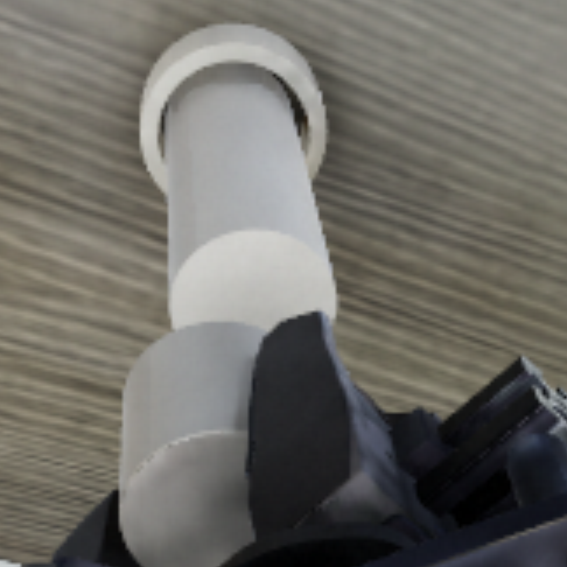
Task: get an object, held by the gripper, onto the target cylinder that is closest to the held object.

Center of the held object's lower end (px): (220, 404)
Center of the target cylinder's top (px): (253, 306)
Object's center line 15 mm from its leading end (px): (224, 460)
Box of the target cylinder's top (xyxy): [169, 230, 336, 377]
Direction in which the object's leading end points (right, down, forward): [-0.10, -0.58, 0.81]
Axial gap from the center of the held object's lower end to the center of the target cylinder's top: 31 mm
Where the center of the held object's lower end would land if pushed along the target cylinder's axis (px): (213, 306)
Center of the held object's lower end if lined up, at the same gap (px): (265, 404)
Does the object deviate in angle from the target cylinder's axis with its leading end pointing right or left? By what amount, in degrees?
1° left
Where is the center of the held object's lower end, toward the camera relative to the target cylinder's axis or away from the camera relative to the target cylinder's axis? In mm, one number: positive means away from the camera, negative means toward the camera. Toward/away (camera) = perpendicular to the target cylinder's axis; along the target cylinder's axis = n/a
-1
